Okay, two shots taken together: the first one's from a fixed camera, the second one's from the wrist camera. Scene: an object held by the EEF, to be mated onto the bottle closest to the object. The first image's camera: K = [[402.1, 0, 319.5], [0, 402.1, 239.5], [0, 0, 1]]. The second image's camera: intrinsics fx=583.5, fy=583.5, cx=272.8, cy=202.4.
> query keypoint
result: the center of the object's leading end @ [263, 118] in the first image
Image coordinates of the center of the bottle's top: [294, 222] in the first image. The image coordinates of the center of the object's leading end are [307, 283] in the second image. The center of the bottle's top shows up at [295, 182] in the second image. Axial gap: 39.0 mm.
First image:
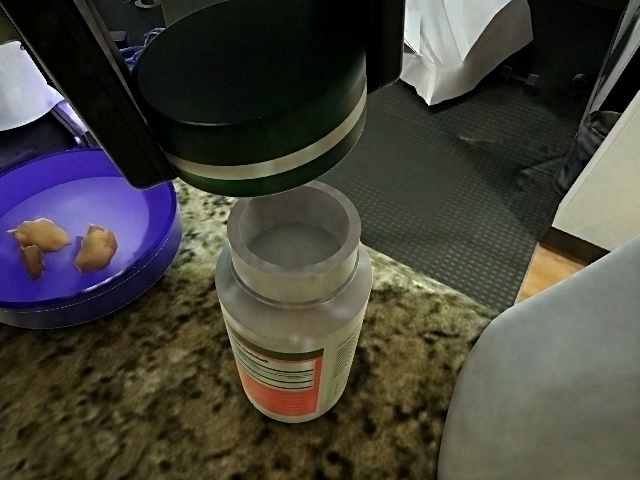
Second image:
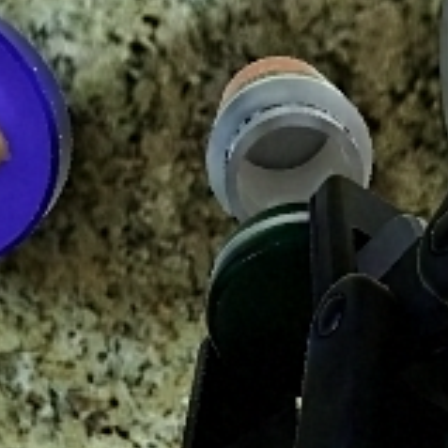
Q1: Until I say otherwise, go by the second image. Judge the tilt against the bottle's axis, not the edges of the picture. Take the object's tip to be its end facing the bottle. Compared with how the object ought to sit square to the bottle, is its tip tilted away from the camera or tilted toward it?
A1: Toward it
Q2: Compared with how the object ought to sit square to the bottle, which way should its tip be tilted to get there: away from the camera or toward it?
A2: Away from the camera
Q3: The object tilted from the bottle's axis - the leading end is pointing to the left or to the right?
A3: Right
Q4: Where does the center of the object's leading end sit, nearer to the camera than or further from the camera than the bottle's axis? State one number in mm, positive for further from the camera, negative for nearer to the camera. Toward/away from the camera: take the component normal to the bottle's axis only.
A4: 10
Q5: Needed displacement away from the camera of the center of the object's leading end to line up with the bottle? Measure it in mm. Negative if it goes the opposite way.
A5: -10
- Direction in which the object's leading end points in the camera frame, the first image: [0.12, 0.55, 0.83]
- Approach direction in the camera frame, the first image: [-0.05, 0.64, 0.77]
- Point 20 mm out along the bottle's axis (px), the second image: [301, 206]
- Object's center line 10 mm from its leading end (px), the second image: [307, 313]
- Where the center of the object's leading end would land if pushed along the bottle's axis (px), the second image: [294, 219]
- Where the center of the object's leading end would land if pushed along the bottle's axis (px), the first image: [272, 246]
